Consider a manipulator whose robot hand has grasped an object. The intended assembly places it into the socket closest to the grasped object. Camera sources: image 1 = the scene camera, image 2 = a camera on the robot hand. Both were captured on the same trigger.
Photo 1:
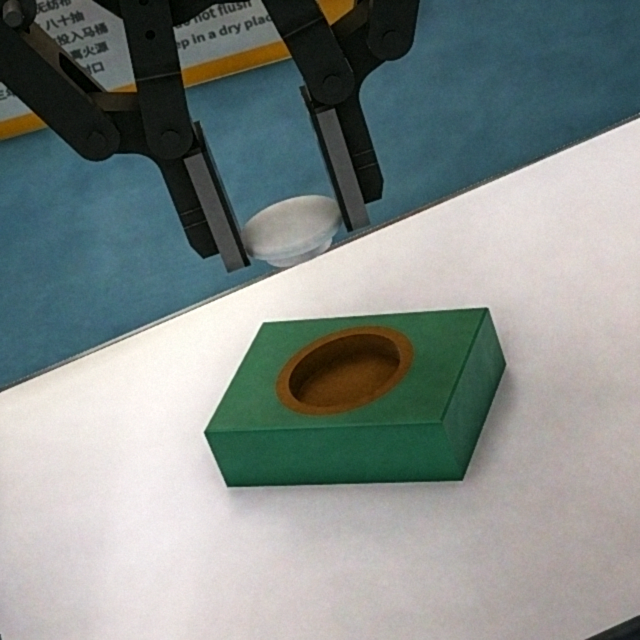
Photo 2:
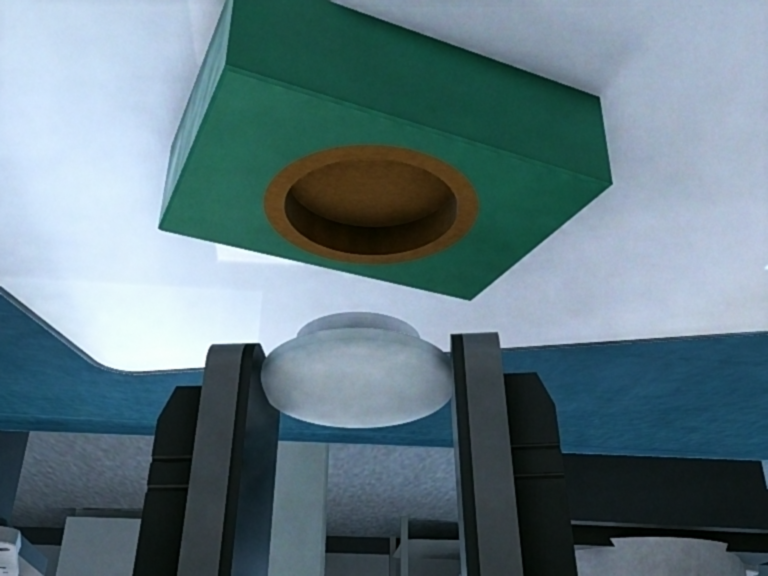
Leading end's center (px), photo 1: (298, 247)
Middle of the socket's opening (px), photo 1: (344, 369)
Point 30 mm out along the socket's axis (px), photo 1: (311, 282)
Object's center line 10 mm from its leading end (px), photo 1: (287, 217)
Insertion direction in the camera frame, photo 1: [0.30, 0.80, 0.53]
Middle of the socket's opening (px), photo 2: (371, 211)
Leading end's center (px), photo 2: (358, 342)
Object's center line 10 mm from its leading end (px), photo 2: (357, 402)
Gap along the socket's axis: 33 mm
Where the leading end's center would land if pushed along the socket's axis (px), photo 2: (362, 165)
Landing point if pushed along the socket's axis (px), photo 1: (334, 343)
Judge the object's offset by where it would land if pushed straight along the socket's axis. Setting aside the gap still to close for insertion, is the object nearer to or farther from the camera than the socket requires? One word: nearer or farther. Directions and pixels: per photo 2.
nearer
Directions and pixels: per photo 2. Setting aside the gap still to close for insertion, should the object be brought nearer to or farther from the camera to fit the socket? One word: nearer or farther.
farther
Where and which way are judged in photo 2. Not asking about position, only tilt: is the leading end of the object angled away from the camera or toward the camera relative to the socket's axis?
Away
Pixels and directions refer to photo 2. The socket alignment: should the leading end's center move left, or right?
Right
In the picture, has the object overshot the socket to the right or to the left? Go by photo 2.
It has overshot to the left.
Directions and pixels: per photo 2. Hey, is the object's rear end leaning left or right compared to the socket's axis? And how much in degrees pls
Right, 1°
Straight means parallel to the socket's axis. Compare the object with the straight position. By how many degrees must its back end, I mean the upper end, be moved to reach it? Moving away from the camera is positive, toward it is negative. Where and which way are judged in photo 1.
-3°
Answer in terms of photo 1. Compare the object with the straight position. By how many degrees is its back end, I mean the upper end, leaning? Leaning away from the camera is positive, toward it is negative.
+3°
